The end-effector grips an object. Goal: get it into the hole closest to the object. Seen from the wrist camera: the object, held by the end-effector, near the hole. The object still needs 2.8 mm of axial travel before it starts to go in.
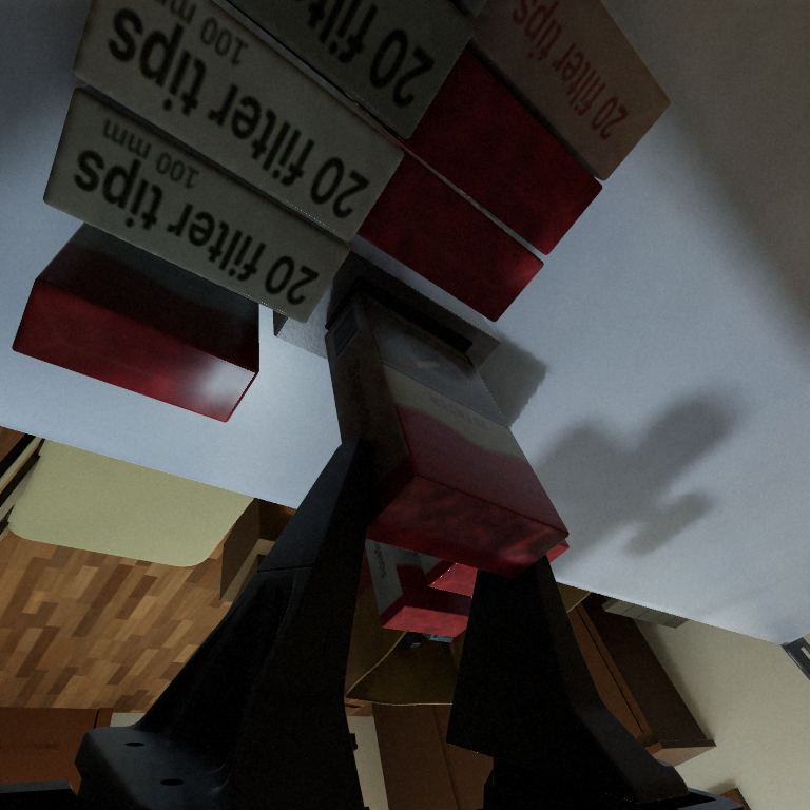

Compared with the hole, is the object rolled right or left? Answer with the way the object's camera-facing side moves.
Right

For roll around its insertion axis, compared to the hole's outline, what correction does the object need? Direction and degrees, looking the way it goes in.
Counterclockwise 2°

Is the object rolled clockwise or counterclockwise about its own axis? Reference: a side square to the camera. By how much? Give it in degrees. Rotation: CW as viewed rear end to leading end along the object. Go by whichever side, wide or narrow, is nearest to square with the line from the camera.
Counterclockwise, 34°

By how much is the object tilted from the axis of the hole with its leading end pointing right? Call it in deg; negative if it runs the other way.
+1

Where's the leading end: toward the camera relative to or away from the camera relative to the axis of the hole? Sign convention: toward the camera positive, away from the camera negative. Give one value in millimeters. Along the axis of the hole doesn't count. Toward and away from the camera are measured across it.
-2.4

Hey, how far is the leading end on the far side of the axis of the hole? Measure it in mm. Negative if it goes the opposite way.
+2.4

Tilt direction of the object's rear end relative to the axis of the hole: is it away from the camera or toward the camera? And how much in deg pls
0°

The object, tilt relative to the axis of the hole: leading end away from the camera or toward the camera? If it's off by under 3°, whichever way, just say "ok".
ok
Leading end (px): (400, 347)
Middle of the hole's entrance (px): (402, 335)
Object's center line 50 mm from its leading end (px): (433, 434)
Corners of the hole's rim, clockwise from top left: (358, 274), (474, 342), (438, 384), (323, 327)
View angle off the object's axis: 35°
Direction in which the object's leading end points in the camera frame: [-0.21, -0.63, 0.75]
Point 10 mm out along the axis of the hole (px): (409, 349)
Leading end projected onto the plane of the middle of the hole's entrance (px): (398, 343)
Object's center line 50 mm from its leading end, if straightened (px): (436, 432)
